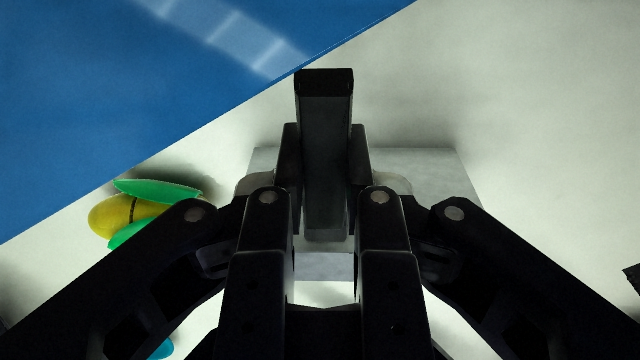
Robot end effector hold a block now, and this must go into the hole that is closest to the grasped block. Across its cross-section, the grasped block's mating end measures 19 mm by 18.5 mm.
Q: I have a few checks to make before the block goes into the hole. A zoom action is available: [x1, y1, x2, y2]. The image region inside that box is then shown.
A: [190, 50, 440, 300]
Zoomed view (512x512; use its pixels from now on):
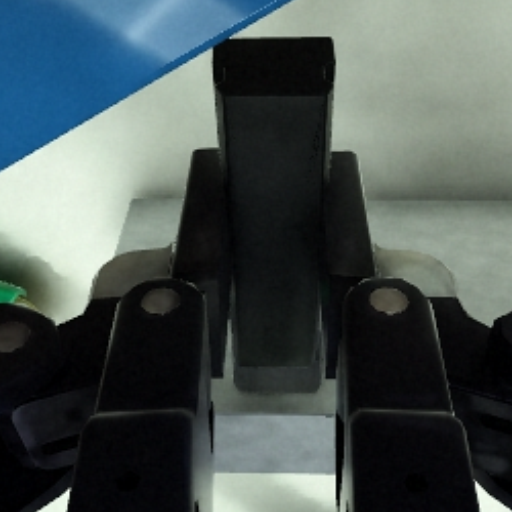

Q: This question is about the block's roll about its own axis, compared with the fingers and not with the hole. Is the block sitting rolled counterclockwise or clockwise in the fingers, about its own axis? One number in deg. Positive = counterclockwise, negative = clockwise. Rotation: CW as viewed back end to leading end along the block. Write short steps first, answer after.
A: Across its leading end, its midline runs from (230, 334) to (317, 334)
Square in the fingers, that would run from (230, 334) to (317, 334)
So it's rolled about 0°
Final answer: 0

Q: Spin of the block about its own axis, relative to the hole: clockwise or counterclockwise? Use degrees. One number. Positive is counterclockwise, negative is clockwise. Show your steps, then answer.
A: Across its leading end, its midline runs from (230, 334) to (317, 334)
Matched to the hole, that would run from (230, 334) to (317, 335)
So it's rolled about 1° counterclockwise
Final answer: 1

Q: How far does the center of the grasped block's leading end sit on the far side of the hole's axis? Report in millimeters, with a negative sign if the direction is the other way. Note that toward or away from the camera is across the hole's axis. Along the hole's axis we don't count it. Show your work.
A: Leading end at (273, 334), hole at (276, 359)
Gap along the axis ≈ 13.5 mm
Pushed straight in, it lands at (274, 378)
Its miss has a component of 18.7 px toward the camera
Scale that way ≈ 3.14 px/mm
Offset = 18.7 / 3.14 = 6.0 mm
Final answer: -6.0

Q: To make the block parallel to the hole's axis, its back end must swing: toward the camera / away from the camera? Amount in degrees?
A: away, 11°

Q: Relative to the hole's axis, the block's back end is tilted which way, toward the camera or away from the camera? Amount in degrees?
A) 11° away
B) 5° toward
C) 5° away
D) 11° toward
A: D

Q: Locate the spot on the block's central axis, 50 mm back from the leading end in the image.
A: (272, 157)

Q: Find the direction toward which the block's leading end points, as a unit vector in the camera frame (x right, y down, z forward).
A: [0.01, 0.66, 0.75]

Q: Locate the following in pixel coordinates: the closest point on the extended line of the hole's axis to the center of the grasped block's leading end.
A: (276, 316)

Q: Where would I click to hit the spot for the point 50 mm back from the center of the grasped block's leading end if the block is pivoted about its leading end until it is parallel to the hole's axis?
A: (271, 126)
